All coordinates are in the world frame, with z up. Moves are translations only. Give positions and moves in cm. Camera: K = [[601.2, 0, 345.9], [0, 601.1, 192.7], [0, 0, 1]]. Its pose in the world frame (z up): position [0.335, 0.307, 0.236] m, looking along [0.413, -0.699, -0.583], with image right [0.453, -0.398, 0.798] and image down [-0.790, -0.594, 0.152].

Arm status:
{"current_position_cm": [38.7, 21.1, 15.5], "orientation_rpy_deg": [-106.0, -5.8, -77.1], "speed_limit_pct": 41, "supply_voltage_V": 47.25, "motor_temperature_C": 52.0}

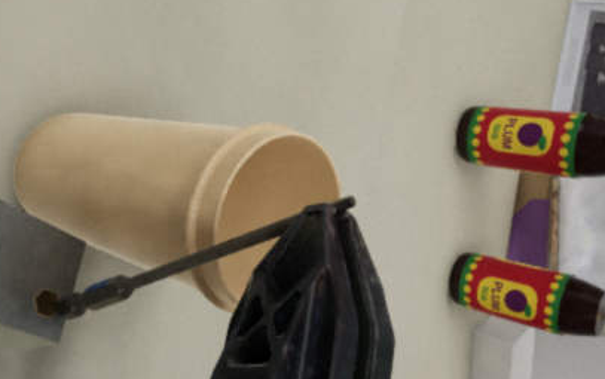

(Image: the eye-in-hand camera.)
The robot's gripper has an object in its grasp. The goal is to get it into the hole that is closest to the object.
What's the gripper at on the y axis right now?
21.1 cm
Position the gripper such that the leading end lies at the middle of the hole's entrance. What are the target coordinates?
[38.6, 21.6, 15.3]
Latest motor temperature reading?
52.0 C
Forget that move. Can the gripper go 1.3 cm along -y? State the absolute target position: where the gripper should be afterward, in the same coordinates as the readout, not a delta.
[38.7, 19.8, 15.5]
